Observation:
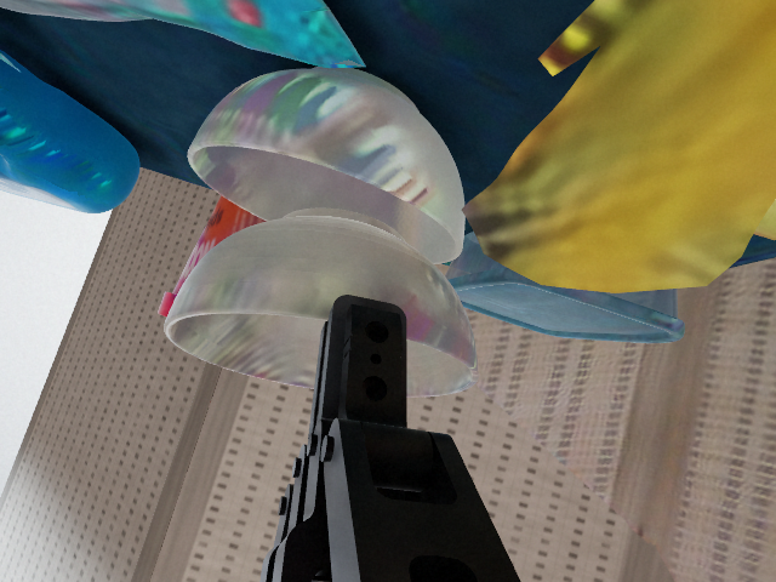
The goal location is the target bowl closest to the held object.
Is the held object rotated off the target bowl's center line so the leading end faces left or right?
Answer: Left

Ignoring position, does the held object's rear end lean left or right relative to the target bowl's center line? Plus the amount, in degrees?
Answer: 5.4° right

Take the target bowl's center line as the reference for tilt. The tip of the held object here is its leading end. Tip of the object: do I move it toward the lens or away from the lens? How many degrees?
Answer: Toward the lens, 15.0°

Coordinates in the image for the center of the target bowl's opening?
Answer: (328, 214)

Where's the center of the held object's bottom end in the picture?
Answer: (344, 241)

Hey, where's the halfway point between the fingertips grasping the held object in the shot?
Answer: (362, 335)

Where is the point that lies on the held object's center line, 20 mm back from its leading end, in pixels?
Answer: (336, 282)

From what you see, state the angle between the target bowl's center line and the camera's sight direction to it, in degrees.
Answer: 75.6

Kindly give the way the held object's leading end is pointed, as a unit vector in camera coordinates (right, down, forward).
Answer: [0.14, -0.92, 0.38]

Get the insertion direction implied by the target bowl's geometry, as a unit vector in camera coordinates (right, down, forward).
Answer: [0.28, -0.95, 0.14]

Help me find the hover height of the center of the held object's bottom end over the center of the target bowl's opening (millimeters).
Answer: 9

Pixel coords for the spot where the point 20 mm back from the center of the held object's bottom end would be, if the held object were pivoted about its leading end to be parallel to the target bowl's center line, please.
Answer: (331, 284)

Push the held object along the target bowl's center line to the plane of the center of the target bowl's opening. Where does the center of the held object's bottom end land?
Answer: (350, 221)

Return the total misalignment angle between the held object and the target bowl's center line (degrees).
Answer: 15.9
